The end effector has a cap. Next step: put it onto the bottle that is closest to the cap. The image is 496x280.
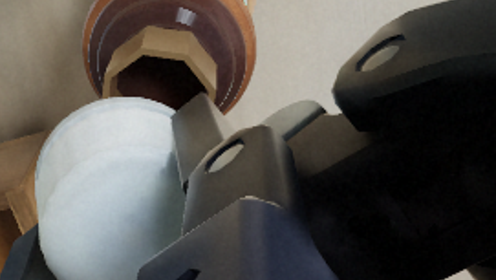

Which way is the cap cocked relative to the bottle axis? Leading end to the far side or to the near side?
Far side
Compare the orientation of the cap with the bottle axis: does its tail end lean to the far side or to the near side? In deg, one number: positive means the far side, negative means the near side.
-4
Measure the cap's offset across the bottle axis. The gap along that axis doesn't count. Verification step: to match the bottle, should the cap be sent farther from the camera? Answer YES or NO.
NO
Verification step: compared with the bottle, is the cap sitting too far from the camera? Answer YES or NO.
YES
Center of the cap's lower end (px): [123, 178]
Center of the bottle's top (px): [157, 104]
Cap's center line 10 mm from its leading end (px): [128, 206]
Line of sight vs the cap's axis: 26°
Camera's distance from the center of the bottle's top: 15.5 cm
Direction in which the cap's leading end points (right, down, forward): [-0.11, -0.32, 0.94]
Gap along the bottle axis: 28.6 mm
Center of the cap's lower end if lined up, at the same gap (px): [144, 166]
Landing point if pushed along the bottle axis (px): [140, 114]
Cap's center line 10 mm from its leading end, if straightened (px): [116, 207]
